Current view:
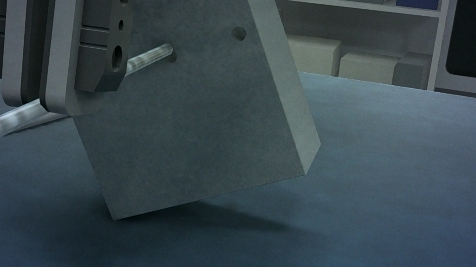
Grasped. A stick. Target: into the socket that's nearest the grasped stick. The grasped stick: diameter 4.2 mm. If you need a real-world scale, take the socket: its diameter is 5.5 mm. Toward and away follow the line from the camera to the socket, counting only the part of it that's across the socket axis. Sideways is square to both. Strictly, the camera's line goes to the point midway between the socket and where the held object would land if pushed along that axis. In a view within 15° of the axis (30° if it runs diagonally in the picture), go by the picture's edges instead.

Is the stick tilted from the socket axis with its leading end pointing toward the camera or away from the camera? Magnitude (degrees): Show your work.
If it were straight, the stick would be seen about 23° from end-on
It's seen about 21° from end-on
Its rear end leans 23 - 21 = 2° toward the camera, so its leading end points away from the camera
Answer: 2° away

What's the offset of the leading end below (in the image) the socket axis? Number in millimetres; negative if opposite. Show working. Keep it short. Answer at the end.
Leading end at (168, 48), socket at (170, 56)
Gap along the axis ≈ 2.8 mm
Pushed straight in, it lands at (171, 47)
Its miss has a component of 7.6 px up in the image
Scale that way ≈ 2.66 px/mm
Offset = 7.6 / 2.66 = 2.9 mm
Answer: -2.9

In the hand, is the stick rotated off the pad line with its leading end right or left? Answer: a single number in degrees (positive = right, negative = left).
0

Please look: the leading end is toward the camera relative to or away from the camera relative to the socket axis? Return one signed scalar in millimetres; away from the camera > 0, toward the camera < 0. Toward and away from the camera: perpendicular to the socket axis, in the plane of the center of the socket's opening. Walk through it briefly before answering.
Leading end at (168, 48), socket at (170, 56)
Gap along the axis ≈ 2.8 mm
Pushed straight in, it lands at (171, 47)
Its miss has a component of 4.6 px toward the camera
Scale that way ≈ 2.42 px/mm
Offset = 4.6 / 2.42 = 1.9 mm
Answer: -1.9

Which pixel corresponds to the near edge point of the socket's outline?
(176, 53)

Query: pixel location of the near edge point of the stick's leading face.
(173, 46)

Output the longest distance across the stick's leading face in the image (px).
12

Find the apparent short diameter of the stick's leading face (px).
11

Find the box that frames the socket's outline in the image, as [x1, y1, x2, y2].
[163, 49, 176, 63]

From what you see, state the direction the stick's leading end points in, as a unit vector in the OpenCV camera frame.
[0.23, -0.27, 0.93]

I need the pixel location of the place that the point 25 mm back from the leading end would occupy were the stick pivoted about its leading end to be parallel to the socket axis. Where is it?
(141, 60)

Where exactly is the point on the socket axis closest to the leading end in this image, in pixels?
(167, 57)
